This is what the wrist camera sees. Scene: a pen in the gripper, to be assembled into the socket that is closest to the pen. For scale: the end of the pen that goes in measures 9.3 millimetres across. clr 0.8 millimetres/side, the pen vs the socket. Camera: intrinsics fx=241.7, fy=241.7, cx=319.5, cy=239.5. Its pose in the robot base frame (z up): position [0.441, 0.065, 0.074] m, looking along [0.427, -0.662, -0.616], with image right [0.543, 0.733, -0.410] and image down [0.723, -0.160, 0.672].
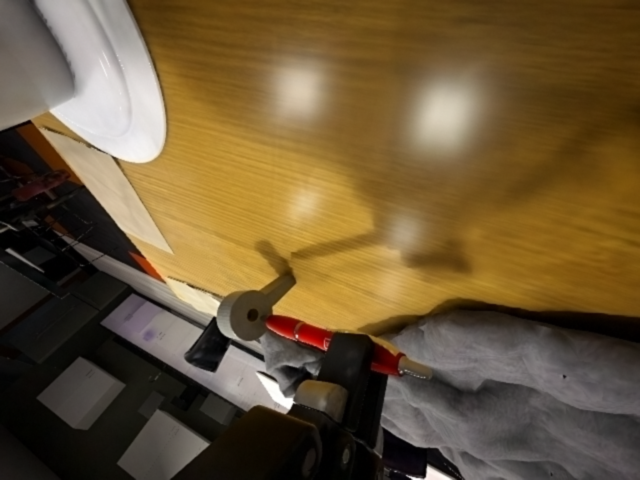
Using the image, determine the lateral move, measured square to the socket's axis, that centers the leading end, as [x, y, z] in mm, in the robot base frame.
[-2.3, 0.0, -0.7]
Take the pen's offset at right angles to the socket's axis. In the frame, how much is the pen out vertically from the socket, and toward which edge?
2 mm, toward the bottom edge
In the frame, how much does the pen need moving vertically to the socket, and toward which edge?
2 mm, toward the top edge
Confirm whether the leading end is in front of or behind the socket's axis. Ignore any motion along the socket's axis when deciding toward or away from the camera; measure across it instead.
behind
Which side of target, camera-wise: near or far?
Far.
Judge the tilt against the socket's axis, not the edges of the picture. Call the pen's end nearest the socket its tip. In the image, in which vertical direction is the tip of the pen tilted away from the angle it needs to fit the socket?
Up
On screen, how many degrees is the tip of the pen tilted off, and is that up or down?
6.5°, up
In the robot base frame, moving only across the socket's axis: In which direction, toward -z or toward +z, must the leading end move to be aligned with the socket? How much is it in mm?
1 mm -z
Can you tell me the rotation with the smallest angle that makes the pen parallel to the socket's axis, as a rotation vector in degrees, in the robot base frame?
[-7, 0, 0]
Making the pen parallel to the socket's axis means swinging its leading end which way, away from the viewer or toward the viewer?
toward
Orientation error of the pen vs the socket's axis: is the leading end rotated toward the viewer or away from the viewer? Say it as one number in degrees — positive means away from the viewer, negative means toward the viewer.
3.3
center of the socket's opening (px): (253, 315)
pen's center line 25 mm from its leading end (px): (279, 323)
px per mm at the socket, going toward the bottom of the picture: 1.2
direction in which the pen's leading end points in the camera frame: [-0.68, 0.07, 0.73]
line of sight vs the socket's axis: 32.4 deg
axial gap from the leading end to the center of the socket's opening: 12 mm
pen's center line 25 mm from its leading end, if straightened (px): (281, 319)
